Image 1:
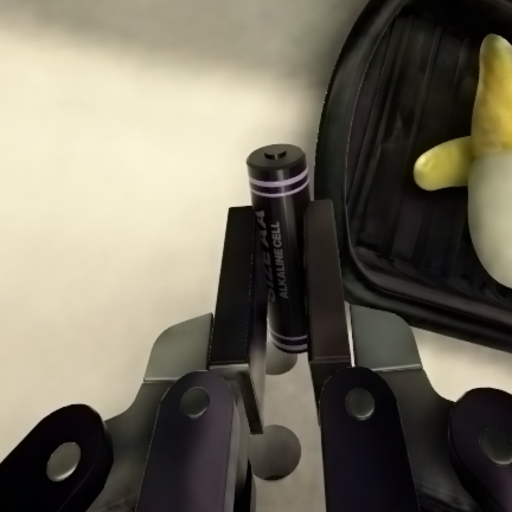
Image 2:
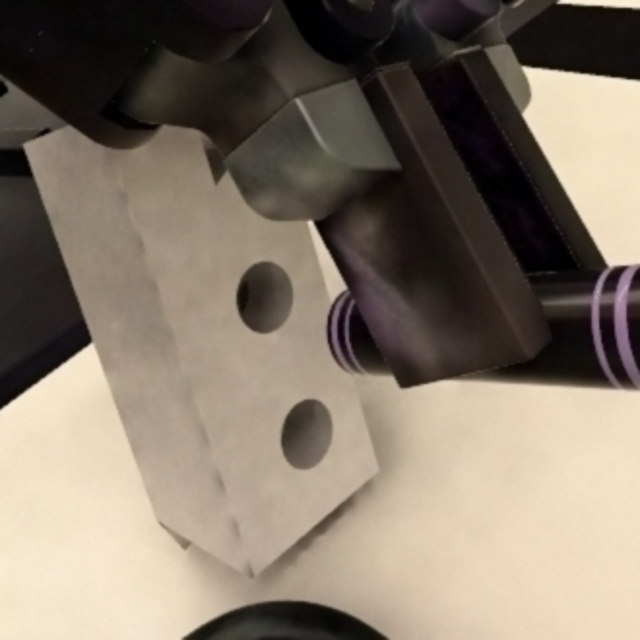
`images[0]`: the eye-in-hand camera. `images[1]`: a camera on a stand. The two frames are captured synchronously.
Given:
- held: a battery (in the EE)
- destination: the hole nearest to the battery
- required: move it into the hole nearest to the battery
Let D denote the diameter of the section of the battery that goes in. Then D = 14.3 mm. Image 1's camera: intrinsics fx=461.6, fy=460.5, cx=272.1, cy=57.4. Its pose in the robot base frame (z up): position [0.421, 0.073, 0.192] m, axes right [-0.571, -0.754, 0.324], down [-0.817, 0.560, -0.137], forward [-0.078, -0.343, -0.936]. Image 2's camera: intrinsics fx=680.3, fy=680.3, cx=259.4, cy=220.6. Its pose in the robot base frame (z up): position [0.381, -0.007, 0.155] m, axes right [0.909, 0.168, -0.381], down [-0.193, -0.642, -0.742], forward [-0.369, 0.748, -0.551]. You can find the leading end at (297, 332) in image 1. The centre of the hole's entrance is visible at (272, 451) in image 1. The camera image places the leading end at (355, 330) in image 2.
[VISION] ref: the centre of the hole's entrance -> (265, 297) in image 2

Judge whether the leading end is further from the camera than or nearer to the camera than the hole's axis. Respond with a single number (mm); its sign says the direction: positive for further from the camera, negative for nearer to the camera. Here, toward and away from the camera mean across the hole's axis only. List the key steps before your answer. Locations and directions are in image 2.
Image 2: leading end at (355, 330), hole at (265, 297)
Image 1: leading end at (297, 332), hole at (272, 451)
Let g be the gap along the axis, d the offset away from image 2's camera, and s the offset downward in image 2
s ≈ 4.6 mm
In image 2 it looks 15.0 mm out along the axis: 0.62 g + 0.79 d - 0.02 s = 15.0
In image 1 it looks 8.5 mm across the axis (right is positive): -0.84 d + 0.55 s = 8.5
Solving: g = 33.4 mm, d = -7.1 mm
Final answer: -7.1

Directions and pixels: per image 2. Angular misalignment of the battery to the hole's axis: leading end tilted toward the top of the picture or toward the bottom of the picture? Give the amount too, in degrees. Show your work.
Leading end at (355, 330)
30 mm back along its center line: (524, 328)
If it were straight, that would be at (523, 350)
The difference has a component of 21.9 px toward the top of the picture
At about 7.81 px/mm, that's 21.9 / 7.81 = 2.8 mm
Its back end leans asin(2.8 / 30) = 5° that way, so its leading end points toward the bottom of the picture
Final answer: down, 5°

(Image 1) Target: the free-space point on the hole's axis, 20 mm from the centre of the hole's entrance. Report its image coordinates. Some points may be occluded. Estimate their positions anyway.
(267, 383)

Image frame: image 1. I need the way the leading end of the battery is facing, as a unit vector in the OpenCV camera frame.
[0.12, 0.97, 0.21]

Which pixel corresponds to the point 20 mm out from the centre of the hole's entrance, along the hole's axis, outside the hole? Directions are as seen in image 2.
(331, 302)

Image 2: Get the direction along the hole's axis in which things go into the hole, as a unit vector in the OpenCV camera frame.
[-0.61, 0.04, 0.79]

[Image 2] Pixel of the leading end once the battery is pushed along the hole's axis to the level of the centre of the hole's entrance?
(236, 317)

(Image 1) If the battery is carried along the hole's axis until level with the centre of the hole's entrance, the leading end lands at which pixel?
(304, 447)
